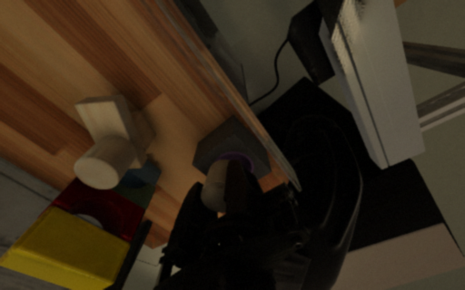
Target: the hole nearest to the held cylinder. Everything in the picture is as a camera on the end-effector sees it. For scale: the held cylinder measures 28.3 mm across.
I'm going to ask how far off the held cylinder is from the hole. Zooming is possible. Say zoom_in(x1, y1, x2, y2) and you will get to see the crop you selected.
zoom_in(170, 130, 270, 230)
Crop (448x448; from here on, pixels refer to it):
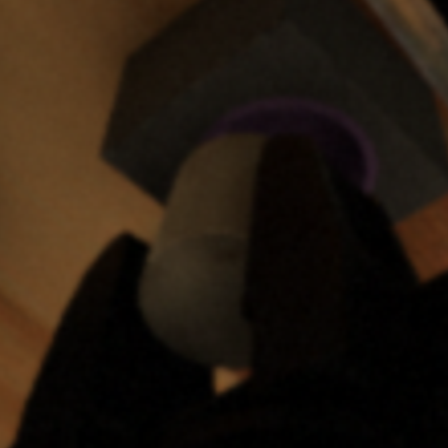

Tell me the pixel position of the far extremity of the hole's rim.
(283, 231)

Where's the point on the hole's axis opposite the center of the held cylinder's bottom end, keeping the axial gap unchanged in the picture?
(285, 208)

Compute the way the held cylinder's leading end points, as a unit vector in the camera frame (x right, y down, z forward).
[0.10, -0.45, 0.89]

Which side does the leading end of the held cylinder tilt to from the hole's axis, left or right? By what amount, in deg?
right, 6°

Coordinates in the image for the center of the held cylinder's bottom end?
(250, 195)

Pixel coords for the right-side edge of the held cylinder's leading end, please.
(325, 201)

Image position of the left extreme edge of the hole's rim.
(204, 171)

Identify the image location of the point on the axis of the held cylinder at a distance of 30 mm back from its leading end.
(226, 304)

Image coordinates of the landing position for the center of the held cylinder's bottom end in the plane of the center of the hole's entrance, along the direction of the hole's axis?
(251, 159)

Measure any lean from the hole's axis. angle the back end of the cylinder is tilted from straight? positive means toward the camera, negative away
+6°

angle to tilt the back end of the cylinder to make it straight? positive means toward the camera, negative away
-6°

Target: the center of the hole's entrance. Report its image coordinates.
(285, 172)

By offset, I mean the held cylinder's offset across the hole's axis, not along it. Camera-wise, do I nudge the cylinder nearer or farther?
farther

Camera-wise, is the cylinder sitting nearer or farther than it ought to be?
nearer
